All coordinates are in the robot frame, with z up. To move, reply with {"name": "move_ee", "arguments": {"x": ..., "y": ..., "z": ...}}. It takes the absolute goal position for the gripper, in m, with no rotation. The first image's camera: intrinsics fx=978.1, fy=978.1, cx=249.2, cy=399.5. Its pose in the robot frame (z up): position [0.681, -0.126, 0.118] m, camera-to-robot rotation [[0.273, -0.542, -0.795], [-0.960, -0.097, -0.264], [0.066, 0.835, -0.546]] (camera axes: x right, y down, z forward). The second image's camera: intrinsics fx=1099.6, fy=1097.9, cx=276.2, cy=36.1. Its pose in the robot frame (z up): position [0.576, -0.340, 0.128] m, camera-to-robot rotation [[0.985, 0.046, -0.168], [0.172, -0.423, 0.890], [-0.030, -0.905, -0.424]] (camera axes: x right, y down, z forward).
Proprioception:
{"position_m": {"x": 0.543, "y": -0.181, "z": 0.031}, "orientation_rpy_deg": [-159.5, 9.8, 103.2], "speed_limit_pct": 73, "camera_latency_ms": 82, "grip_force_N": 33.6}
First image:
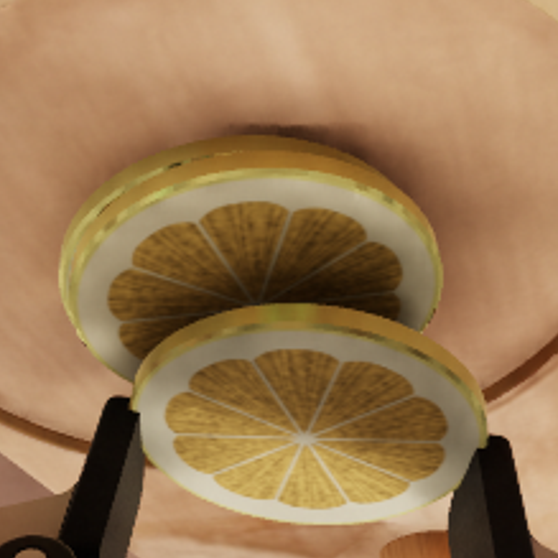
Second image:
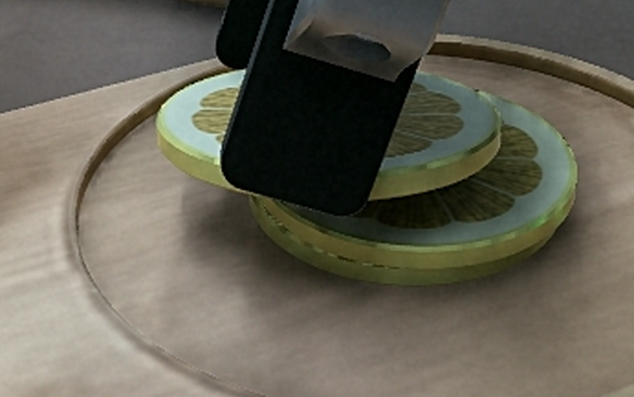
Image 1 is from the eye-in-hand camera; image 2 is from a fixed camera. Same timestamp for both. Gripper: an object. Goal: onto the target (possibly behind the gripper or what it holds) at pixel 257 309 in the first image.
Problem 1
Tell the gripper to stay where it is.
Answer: {"name": "move_ee", "arguments": {"x": 0.543, "y": -0.181, "z": 0.031}}

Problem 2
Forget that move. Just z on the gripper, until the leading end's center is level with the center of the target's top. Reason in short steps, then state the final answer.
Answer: Now at {"x": 0.543, "y": -0.181, "z": 0.031}
Move by {"x": 0.000, "y": 0.000, "z": -0.010}
x: 0.543 + 0.000 = 0.543
y: -0.181 + 0.000 = -0.181
z: 0.031 - 0.010 = 0.021
Final answer: {"name": "move_ee", "arguments": {"x": 0.543, "y": -0.181, "z": 0.021}}

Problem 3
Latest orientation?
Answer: [-159.5, 9.8, 103.2]
